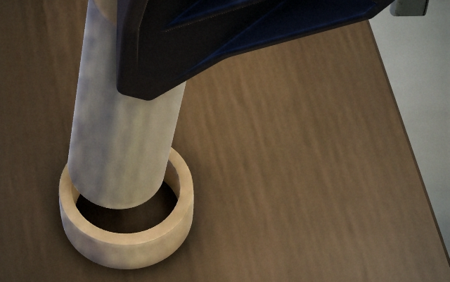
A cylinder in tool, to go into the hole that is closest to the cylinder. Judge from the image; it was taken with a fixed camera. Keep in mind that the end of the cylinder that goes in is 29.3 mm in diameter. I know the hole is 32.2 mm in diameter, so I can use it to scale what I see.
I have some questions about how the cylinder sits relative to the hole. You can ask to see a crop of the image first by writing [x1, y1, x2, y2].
[10, 30, 220, 240]
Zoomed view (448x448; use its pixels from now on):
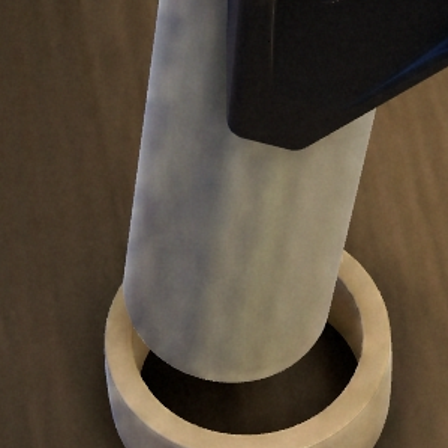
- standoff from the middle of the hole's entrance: 5.2 mm
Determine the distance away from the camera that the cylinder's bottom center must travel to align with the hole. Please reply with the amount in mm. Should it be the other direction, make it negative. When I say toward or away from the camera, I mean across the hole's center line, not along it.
-3.8
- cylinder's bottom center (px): (226, 293)
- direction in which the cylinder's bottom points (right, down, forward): [-0.15, 0.52, 0.84]
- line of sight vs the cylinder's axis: 31.0°
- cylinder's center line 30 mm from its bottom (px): (248, 178)
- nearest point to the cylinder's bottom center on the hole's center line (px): (246, 314)
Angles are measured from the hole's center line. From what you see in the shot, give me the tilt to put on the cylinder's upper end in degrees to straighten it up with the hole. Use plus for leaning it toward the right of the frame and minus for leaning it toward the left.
-7.3°
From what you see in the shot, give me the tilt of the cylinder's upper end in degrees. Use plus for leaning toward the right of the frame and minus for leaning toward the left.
7.3°
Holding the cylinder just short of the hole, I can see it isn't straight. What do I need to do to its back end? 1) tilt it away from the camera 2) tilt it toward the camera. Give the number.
1
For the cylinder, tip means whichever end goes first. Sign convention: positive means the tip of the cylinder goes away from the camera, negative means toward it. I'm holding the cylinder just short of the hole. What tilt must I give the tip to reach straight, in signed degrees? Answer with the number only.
-4.0
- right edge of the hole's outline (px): (363, 328)
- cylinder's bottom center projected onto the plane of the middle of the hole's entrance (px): (227, 314)
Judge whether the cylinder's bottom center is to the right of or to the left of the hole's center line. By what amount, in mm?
left, 2.6 mm
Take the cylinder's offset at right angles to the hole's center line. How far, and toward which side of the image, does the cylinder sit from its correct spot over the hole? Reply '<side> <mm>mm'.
left 2.6mm
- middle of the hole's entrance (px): (247, 335)
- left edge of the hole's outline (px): (131, 342)
